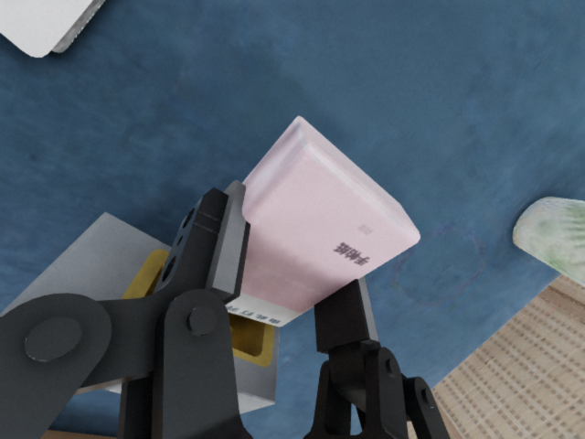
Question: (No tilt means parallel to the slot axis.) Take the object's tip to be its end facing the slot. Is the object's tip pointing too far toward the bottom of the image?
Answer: Yes
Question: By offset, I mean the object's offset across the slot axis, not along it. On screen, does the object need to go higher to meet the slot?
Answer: No
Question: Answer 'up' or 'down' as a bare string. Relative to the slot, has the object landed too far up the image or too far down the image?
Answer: up
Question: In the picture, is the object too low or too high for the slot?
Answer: It's too high in the picture.
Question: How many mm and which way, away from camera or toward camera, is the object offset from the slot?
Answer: 7.6 mm away from the camera.
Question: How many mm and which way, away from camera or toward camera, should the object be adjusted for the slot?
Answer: 7.6 mm toward the camera.
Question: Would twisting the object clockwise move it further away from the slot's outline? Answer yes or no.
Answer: No
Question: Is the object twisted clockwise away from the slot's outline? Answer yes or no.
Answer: No
